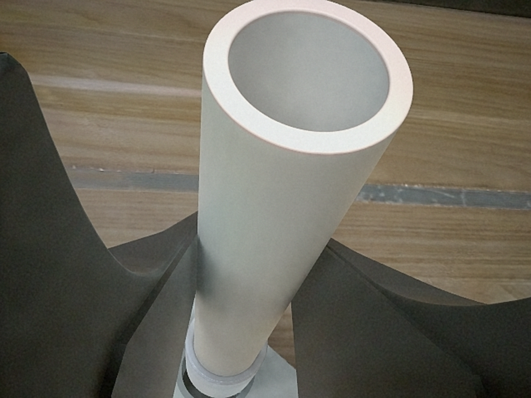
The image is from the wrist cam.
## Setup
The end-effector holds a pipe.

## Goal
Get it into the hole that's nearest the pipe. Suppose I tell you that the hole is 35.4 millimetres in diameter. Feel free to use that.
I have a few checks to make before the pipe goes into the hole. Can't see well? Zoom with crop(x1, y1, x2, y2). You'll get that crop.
crop(100, 218, 280, 398)
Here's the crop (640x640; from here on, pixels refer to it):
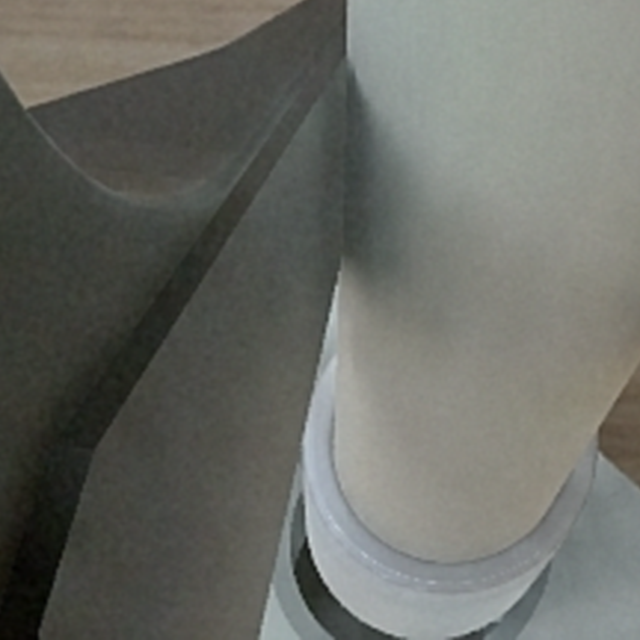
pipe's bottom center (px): (430, 508)
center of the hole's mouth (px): (412, 535)
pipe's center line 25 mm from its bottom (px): (442, 470)
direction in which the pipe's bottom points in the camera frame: [-0.14, 0.49, 0.86]

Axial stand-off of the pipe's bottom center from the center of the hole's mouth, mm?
Hard to tell when looking along the axis: roughly 16 to 43 mm. A look from the side would settle it.
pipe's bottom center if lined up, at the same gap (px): (420, 502)
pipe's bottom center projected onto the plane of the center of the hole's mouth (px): (422, 540)

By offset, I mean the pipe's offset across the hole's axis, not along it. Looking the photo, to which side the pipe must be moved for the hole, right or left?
Left

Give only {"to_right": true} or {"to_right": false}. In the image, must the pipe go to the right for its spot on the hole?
{"to_right": false}

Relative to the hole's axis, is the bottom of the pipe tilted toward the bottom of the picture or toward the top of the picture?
up

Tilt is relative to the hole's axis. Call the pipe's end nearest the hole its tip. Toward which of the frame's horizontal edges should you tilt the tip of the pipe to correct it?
Toward the bottom edge
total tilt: 2.2°
